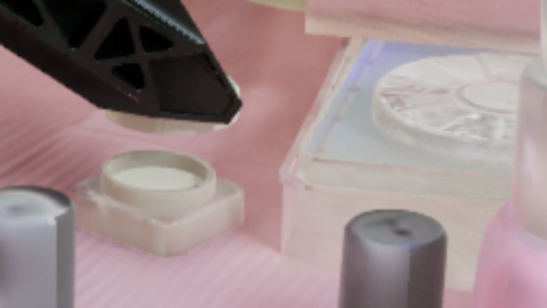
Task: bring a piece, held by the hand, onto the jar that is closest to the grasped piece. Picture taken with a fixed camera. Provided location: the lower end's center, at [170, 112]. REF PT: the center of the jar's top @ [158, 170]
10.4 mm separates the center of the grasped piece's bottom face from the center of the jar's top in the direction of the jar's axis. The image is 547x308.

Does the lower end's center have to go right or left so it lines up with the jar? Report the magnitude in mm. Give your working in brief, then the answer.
Lower end at [170, 112], jar at [158, 170]
Gap along the axis ≈ 10.4 mm
Pushed straight on, it lands at [168, 156]
Its miss has a component of 9.8 px right
Scale that way ≈ 4.53 px/mm
Offset = 9.8 / 4.53 = 2.2 mm
Final answer: 2.2 mm left

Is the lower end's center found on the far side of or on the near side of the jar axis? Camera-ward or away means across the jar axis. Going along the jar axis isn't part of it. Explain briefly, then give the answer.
Lower end at [170, 112], jar at [158, 170]
Gap along the axis ≈ 10.4 mm
Pushed straight on, it lands at [168, 156]
Its miss has a component of 14.3 px to the far side
Scale that way ≈ 1.68 px/mm
Offset = 14.3 / 1.68 = 8.5 mm
Final answer: far side

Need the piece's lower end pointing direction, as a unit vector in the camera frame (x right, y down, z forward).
[-0.01, 0.95, 0.31]

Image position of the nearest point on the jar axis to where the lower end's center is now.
[160, 125]
